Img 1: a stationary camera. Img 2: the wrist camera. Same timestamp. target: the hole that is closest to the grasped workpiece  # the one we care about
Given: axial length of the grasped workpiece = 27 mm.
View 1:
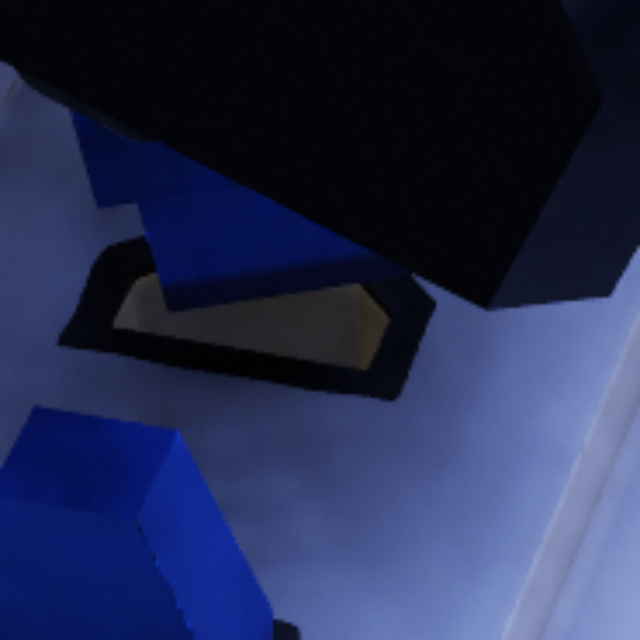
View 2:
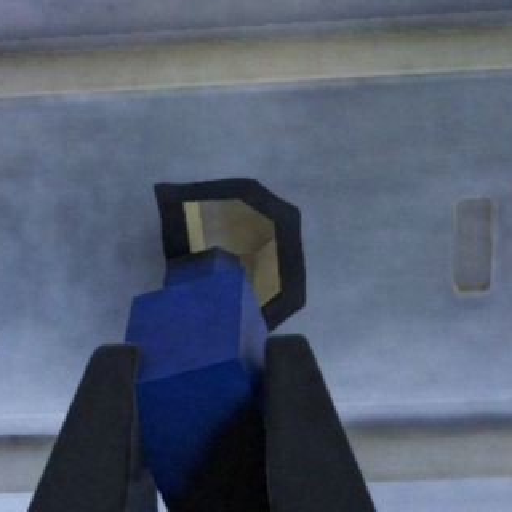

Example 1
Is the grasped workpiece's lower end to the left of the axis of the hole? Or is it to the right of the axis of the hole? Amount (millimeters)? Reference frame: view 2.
Left, 0.5 mm
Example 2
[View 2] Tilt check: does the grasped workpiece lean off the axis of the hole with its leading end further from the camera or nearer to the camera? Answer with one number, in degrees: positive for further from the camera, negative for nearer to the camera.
+13
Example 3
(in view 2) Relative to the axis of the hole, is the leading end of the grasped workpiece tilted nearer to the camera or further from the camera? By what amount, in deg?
Further, 13°
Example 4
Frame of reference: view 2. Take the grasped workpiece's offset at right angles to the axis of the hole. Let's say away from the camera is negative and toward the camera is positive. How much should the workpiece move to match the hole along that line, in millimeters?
+2.9 mm
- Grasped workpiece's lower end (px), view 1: (292, 261)
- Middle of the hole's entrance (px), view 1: (259, 306)
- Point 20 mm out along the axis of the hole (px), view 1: (251, 72)
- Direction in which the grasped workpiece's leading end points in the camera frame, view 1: [0.20, 0.82, 0.53]
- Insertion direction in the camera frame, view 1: [0.00, 0.79, 0.61]
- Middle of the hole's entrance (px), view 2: (232, 263)
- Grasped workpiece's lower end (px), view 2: (224, 312)
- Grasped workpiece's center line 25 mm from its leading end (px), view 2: (214, 453)
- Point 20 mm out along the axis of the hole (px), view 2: (224, 395)
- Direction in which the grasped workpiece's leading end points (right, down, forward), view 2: [0.02, -0.42, 0.91]
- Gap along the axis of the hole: 5.2 mm
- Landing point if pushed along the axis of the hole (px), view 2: (226, 281)
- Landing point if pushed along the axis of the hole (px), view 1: (294, 321)
